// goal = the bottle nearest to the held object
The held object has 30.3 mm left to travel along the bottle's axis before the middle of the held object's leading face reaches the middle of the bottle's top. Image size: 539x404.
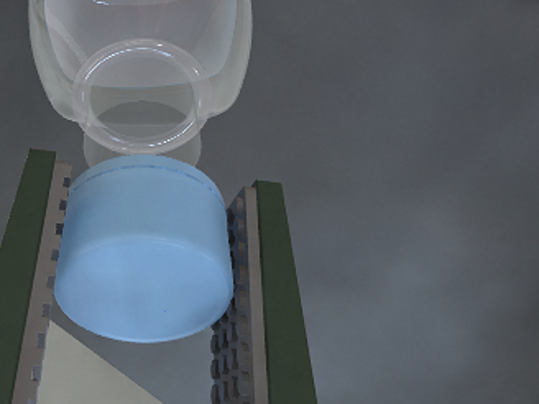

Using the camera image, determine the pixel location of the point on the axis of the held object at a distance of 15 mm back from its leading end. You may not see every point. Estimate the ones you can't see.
[142, 278]

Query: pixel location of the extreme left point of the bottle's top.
[70, 103]

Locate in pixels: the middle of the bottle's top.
[141, 102]

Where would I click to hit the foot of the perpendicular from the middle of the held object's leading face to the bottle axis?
[142, 193]

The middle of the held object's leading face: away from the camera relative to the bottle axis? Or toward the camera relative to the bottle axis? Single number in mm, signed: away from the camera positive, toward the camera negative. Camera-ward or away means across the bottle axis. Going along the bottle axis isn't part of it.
+5

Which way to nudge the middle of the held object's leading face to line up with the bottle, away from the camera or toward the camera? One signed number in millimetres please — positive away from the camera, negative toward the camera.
-5

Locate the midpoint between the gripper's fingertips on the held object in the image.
[146, 206]

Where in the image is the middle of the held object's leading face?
[143, 212]

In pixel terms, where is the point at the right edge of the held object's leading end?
[224, 212]

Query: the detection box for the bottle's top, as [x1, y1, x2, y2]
[70, 40, 212, 156]

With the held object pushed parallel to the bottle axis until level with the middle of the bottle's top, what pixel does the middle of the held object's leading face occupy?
[142, 119]

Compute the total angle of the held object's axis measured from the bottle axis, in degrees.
3°
